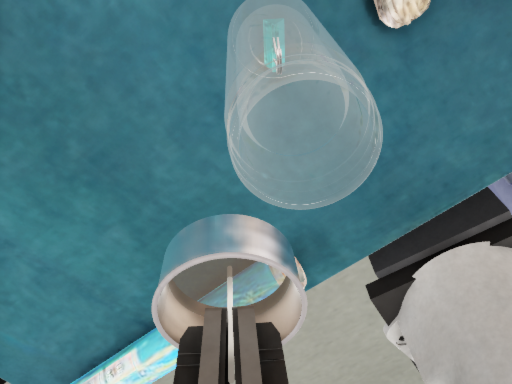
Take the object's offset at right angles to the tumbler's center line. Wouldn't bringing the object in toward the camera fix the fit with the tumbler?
Yes
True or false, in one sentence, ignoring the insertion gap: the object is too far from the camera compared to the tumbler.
True, it is too far from the camera.
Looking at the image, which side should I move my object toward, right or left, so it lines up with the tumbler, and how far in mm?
Right, 34.8 mm
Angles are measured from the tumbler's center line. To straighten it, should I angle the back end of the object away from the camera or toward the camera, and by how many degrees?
Toward the camera, 2 degrees
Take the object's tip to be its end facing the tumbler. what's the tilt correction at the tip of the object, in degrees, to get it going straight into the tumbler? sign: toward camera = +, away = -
-2°
